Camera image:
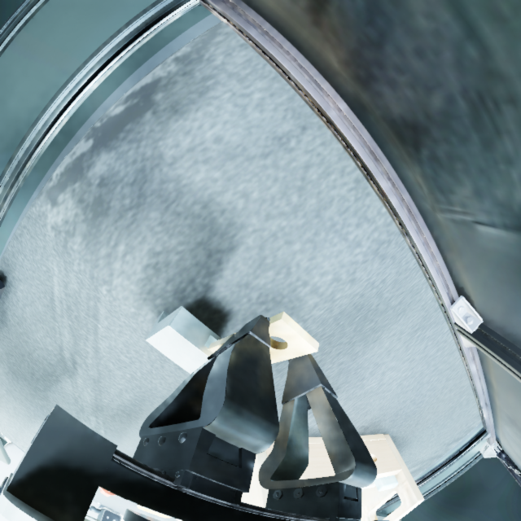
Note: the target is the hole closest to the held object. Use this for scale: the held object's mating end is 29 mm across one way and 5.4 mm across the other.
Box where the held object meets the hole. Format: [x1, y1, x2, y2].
[160, 260, 330, 430]
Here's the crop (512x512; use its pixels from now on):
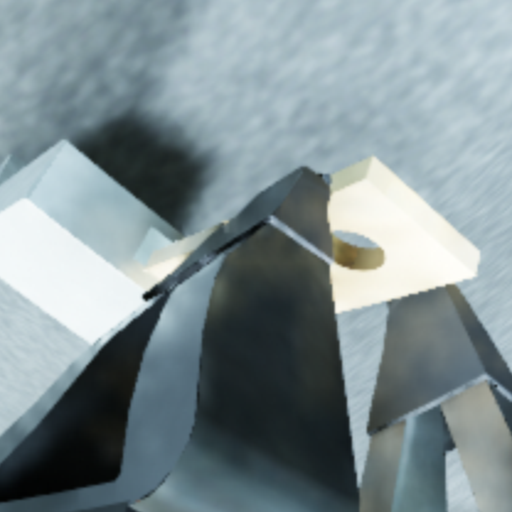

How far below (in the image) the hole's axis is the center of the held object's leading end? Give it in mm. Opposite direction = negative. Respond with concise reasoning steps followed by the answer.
Leading end at (195, 294), hole at (196, 283)
Gap along the axis ≈ 0.3 mm
Pushed straight in, it lands at (194, 294)
Its miss has a component of 10.5 px down in the image
Scale that way ≈ 4.25 px/mm
Offset = 10.5 / 4.25 = 2.5 mm
=> 2.5

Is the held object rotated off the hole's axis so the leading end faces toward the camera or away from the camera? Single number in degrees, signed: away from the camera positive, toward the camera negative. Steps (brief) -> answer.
Leading end at (195, 294)
50 mm back along its center line: (344, 247)
If it were straight, that would be at (342, 248)
The difference has a component of 1.2 px away from the camera
At about 3.77 px/mm, that's 1.2 / 3.77 = 0.3 mm
Its tail end leans asin(0.3 / 50) = 0° that way
=> 0

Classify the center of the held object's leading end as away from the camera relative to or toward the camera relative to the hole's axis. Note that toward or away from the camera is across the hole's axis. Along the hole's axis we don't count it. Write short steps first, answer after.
Leading end at (195, 294), hole at (196, 283)
Gap along the axis ≈ 0.3 mm
Pushed straight in, it lands at (194, 294)
Its miss has a component of 6.2 px toward the camera
Scale that way ≈ 3.52 px/mm
Offset = 6.2 / 3.52 = 1.8 mm
=> toward
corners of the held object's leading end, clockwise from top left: (152, 251), (243, 317), (236, 335), (143, 269)
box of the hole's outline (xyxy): [133, 226, 255, 337]
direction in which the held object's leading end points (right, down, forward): [-0.65, 0.43, 0.63]
